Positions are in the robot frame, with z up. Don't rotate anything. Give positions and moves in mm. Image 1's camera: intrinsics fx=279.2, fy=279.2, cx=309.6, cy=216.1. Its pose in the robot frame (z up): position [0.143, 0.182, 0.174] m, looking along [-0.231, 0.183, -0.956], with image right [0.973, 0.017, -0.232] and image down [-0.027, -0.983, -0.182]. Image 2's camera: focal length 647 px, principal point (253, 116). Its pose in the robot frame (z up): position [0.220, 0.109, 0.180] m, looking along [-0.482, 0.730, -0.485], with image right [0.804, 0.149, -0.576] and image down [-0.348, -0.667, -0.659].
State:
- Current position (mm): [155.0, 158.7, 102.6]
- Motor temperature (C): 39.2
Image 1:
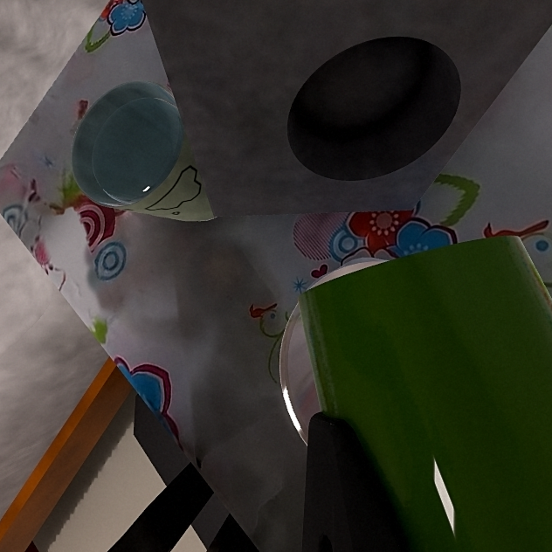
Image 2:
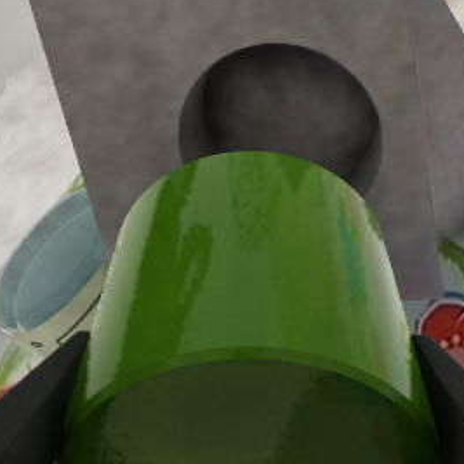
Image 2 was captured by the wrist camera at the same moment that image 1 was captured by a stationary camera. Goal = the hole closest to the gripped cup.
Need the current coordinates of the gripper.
[155.0, 158.7, 102.6]
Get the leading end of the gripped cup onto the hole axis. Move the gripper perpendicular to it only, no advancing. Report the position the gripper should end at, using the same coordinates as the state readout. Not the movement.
[158.3, 161.5, 108.6]
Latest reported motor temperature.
39.2 C
